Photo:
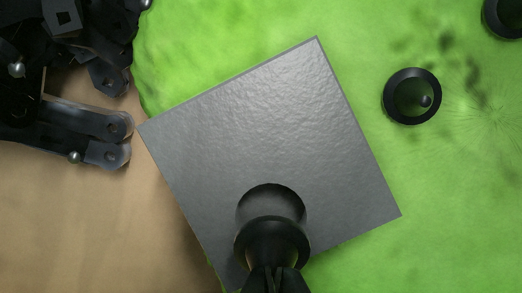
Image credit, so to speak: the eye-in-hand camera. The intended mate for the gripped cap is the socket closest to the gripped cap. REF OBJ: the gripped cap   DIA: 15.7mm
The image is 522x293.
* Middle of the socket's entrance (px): [270, 217]
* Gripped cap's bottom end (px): [272, 241]
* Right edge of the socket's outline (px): [307, 219]
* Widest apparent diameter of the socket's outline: 72 px
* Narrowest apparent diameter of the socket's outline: 68 px
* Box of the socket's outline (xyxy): [234, 183, 307, 251]
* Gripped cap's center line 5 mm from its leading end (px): [271, 258]
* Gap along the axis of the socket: 16.9 mm
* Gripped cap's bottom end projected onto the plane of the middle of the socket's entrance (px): [273, 214]

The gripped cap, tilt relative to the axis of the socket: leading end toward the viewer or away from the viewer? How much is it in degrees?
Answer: Toward, 19°

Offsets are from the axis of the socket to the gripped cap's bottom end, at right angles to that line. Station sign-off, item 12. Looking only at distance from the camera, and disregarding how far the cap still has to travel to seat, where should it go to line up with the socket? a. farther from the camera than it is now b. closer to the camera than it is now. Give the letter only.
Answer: a

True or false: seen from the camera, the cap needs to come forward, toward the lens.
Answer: False
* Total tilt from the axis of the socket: 19°
